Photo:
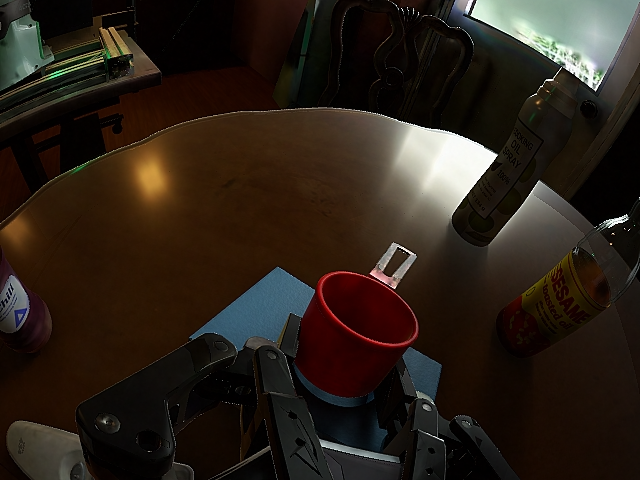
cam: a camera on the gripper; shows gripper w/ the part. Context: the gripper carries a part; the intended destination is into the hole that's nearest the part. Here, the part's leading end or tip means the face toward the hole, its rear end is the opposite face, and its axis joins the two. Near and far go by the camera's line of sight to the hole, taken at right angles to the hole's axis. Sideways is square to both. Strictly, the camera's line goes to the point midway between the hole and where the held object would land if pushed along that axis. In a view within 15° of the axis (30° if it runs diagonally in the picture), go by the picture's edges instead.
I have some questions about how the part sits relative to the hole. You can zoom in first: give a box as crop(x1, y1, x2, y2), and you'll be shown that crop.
crop(220, 280, 410, 470)
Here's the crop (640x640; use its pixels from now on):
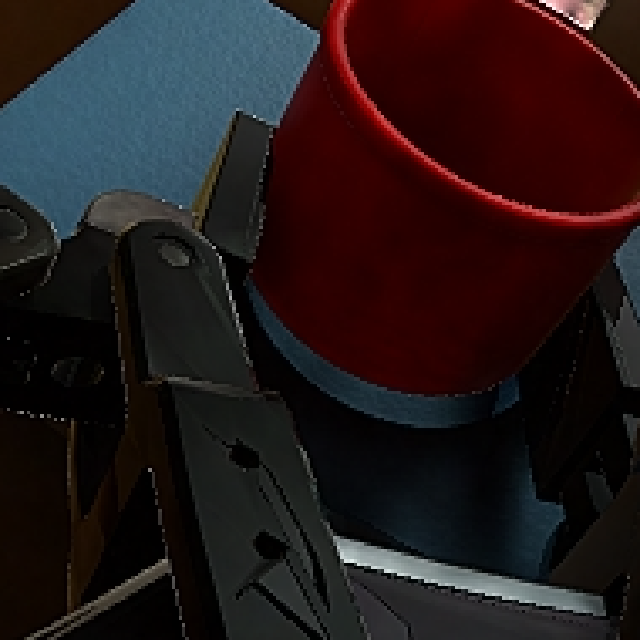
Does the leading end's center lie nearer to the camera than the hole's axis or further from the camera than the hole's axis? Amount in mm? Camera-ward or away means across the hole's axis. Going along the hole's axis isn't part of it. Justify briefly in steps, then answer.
Leading end at x=395, y=262, hole at x=406, y=275
Gap along the axis ≈ 9.9 mm
Pushed straight in, it lands at x=371, y=296
Its miss has a component of 36.8 px nearer to the camera
Scale that way ≈ 4.87 px/mm
Offset = 36.8 / 4.87 = 7.6 mm
Final answer: nearer, 7.6 mm
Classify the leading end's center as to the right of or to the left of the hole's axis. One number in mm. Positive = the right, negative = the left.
-2.6
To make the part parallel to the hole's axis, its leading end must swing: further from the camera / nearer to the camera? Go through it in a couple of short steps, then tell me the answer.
Leading end at x=395, y=262
30 mm back along its center line: x=485, y=119
If it were straight, that would be at x=479, y=138
The difference has a component of 21.1 px further from the camera
At about 5.0 px/mm, that's 21.1 / 5.0 = 4.2 mm
Its rear end leans asin(4.2 / 30) = 8° that way, so its leading end points nearer to the camera
Final answer: further
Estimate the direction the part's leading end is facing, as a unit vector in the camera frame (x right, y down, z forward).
[-0.37, 0.84, 0.40]
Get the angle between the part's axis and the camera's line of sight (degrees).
48 deg
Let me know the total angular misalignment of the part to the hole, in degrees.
8 deg
